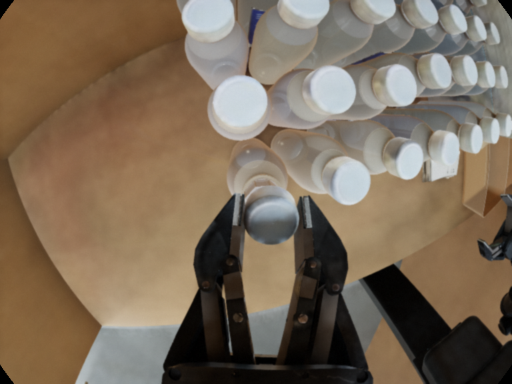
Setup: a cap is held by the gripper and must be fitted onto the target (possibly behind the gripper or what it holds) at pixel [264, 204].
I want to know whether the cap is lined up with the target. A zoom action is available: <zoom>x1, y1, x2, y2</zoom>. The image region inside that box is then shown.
<zoom>220, 150, 320, 250</zoom>
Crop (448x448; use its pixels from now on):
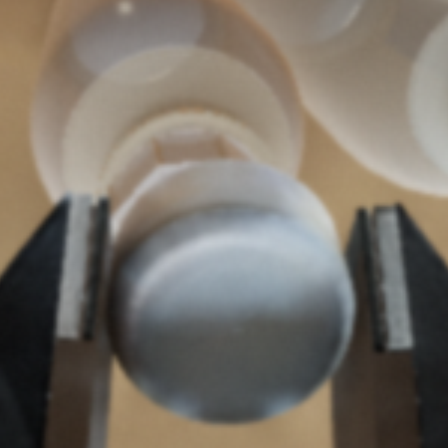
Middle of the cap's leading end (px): [226, 265]
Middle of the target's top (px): [199, 244]
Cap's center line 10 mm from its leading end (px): [228, 298]
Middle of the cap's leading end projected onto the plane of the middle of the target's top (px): [221, 253]

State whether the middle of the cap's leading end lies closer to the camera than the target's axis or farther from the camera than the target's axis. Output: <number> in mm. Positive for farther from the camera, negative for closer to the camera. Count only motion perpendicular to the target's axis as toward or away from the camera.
+2.4

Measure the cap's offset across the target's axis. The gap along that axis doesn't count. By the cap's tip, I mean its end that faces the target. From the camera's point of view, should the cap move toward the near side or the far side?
Toward the near side.

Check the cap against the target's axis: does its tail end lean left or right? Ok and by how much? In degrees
6° left
